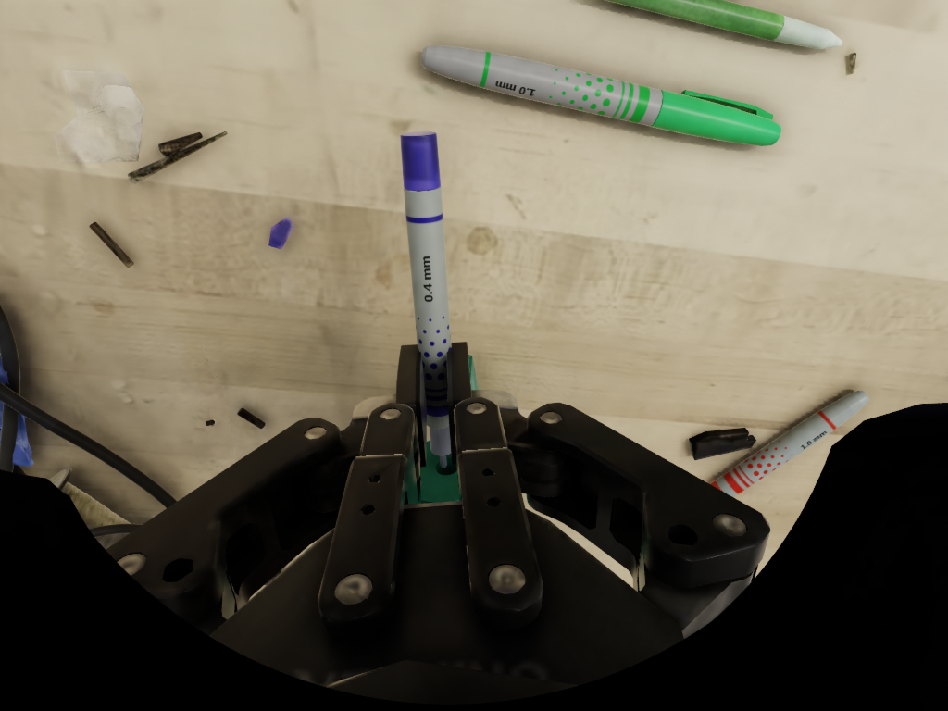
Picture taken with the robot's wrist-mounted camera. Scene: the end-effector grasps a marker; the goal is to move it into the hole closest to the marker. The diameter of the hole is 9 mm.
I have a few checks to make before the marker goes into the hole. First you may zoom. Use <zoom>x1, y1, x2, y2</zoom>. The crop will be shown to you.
<zoom>400, 380, 500, 480</zoom>
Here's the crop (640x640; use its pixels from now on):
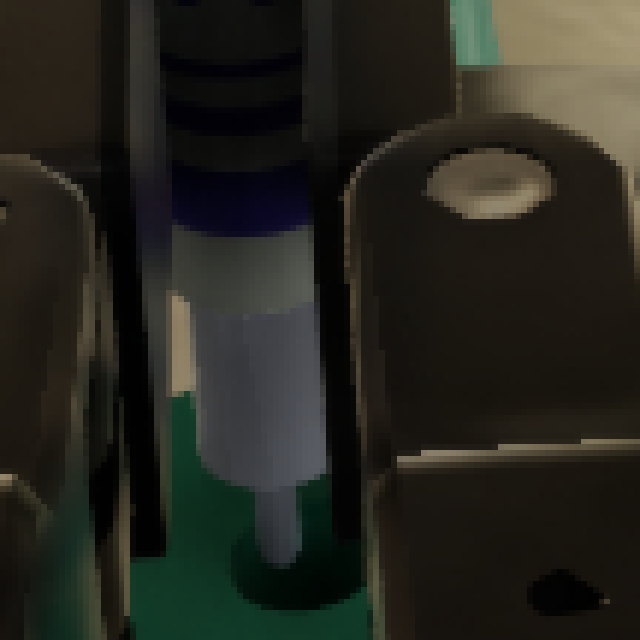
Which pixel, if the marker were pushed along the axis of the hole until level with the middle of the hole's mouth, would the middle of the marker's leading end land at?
[280, 561]
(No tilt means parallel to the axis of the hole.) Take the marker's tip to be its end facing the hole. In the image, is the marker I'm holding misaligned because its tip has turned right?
No
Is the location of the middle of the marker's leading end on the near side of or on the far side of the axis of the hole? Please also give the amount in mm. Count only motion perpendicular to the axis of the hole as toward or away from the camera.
0.0 mm
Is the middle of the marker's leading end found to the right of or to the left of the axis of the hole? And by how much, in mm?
left, 1.5 mm
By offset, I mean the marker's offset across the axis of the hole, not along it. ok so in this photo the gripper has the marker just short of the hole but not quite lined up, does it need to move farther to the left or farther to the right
farther to the right
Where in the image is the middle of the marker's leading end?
[280, 561]
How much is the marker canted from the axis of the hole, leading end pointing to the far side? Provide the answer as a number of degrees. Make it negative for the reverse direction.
-3
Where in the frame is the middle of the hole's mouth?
[307, 554]
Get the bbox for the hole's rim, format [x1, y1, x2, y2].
[228, 499, 386, 612]
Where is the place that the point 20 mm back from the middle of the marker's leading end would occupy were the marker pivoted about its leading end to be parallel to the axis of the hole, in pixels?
[216, 287]
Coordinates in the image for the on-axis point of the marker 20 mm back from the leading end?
[258, 267]
